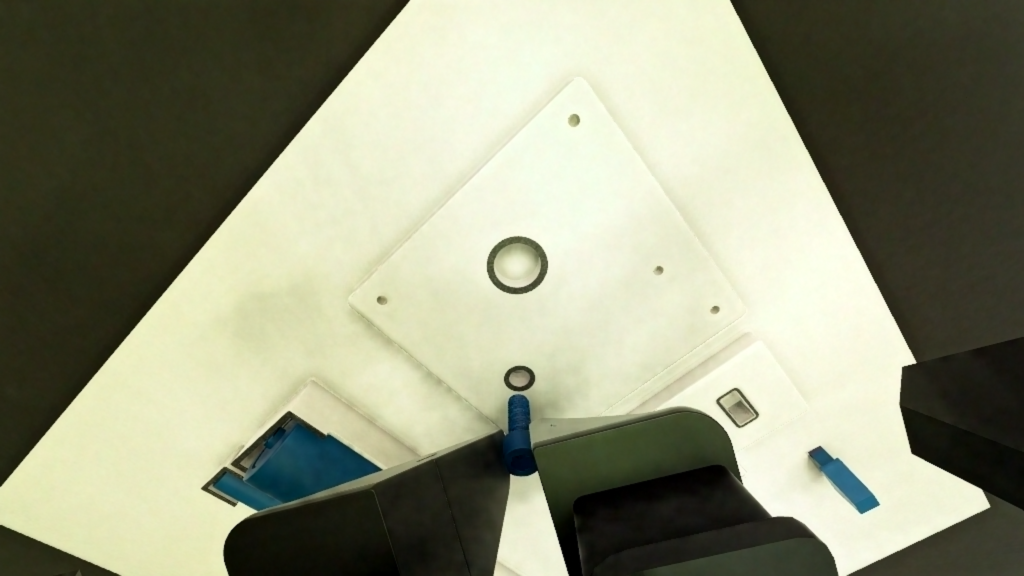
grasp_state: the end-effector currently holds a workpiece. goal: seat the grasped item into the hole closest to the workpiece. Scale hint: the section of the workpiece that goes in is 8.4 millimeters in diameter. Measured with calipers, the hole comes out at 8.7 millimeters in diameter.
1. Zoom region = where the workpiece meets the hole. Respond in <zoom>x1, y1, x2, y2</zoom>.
<zoom>430, 350, 560, 480</zoom>
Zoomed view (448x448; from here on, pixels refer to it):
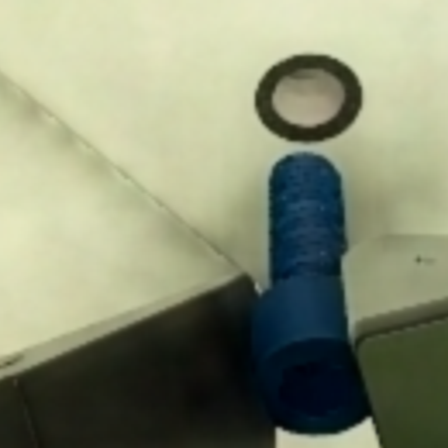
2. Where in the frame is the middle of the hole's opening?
(309, 99)
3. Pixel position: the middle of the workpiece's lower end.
(305, 179)
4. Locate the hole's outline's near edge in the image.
(306, 68)
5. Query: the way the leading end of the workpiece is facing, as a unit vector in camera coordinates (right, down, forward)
[-0.03, -0.38, 0.92]
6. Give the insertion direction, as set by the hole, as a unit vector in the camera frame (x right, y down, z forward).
[-0.05, -0.38, 0.92]
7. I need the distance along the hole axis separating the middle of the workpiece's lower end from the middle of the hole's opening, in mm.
9.7 mm
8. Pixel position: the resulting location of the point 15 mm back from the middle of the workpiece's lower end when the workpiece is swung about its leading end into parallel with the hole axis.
(314, 278)
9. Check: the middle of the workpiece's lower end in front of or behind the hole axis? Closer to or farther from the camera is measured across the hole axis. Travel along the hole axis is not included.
behind
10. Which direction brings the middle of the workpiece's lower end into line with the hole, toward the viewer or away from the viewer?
toward
